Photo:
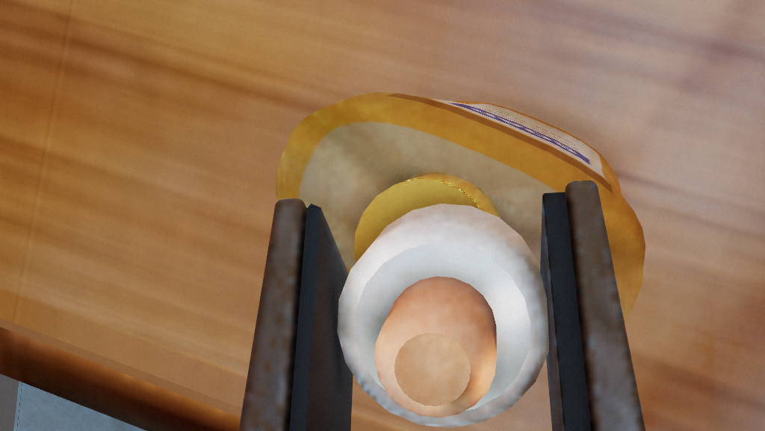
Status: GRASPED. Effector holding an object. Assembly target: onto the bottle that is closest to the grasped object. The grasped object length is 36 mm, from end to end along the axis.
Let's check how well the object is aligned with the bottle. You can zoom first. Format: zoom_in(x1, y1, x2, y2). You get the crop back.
zoom_in(290, 31, 690, 431)
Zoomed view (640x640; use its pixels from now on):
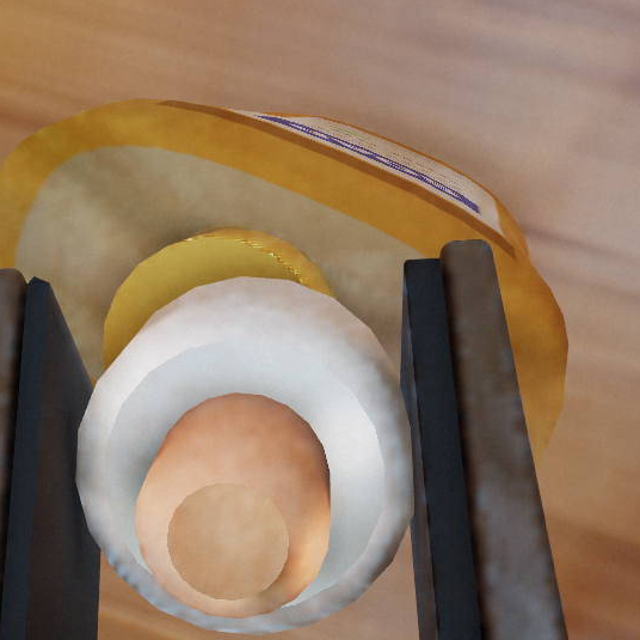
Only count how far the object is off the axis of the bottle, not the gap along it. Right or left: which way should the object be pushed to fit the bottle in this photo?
It should be pushed to the left.
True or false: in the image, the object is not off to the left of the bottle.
True
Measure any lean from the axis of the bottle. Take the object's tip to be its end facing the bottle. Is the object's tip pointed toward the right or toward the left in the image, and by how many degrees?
Toward the left, 6°
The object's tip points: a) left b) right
a
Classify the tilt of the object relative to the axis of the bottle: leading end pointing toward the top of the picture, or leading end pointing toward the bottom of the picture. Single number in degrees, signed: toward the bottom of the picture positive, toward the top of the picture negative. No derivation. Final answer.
-2
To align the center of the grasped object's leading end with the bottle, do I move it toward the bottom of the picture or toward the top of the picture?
up
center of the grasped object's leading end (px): [254, 425]
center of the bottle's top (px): [211, 351]
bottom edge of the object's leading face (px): [253, 569]
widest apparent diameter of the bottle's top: 228 px
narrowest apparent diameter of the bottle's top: 218 px
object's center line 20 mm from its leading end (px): [241, 481]
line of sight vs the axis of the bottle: 14 degrees
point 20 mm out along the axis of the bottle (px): [170, 384]
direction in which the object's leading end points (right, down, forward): [0.14, -0.15, 0.98]
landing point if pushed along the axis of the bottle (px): [266, 409]
